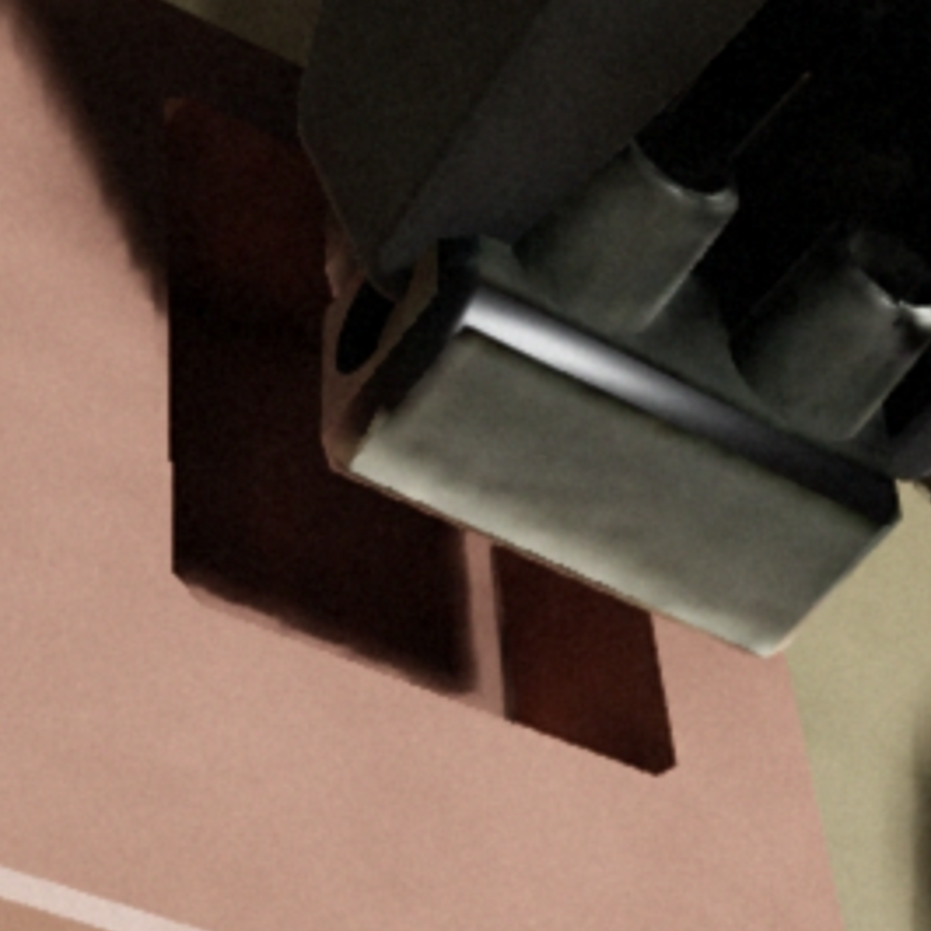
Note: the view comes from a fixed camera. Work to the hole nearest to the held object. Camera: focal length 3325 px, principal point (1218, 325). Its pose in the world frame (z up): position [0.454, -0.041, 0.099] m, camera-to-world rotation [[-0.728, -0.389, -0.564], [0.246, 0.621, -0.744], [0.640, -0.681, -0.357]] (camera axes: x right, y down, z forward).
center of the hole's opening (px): (411, 421)
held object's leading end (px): (534, 338)
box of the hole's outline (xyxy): [163, 84, 681, 786]
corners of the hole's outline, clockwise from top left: (163, 84), (595, 289), (681, 786), (171, 593)
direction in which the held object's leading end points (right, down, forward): [-0.63, 0.68, 0.37]
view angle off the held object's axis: 60°
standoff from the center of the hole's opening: 7 mm
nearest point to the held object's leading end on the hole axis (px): (502, 310)
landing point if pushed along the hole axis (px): (442, 448)
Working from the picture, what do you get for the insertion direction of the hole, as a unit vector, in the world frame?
[0.00, 0.00, -1.00]
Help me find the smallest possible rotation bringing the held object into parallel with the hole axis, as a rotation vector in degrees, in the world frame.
[1, -1, 0]
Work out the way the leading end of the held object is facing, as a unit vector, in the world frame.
[-0.01, -0.01, -1.00]
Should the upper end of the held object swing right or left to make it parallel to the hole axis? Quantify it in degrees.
0°
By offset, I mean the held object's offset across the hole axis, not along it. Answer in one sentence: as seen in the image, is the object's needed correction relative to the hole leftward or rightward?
Its needed correction is leftward.
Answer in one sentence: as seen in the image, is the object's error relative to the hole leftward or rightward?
Its error is rightward.
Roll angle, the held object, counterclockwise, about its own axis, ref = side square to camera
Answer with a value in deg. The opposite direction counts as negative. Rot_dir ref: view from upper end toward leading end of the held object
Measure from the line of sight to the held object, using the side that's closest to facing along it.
24
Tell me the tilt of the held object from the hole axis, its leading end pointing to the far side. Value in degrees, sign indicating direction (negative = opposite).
1
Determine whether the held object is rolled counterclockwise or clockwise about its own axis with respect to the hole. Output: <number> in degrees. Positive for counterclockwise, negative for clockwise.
-4
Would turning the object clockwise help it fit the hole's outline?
No.
